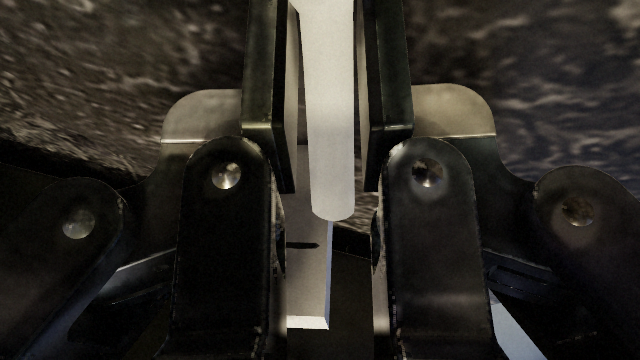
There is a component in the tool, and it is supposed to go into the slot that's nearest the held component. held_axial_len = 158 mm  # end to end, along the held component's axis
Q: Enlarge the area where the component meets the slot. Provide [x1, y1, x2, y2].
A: [230, 120, 390, 280]
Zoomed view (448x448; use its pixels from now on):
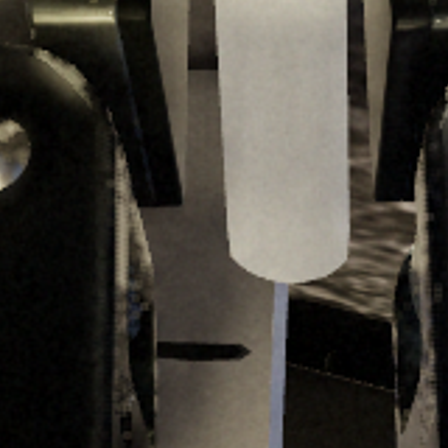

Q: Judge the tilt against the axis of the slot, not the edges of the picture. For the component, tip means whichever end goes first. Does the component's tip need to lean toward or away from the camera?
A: It needs to lean away from the camera.

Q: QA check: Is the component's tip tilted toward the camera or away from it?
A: The tip is tilted 8° toward the camera.

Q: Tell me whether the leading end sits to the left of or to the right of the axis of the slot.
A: right

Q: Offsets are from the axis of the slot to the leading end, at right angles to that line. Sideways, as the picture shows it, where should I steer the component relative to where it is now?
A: Further left

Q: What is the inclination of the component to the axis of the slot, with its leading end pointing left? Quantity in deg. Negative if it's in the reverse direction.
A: 2

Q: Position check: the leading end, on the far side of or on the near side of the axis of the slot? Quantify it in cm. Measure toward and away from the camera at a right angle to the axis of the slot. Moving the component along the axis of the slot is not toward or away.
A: 0.71 cm to the near side
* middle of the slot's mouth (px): (195, 352)
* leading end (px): (290, 277)
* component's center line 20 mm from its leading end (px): (283, 186)
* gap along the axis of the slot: 4.30 cm
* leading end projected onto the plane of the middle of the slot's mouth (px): (301, 376)
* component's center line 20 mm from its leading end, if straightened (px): (283, 211)
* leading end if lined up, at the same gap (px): (157, 248)
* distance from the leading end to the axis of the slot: 1.54 cm
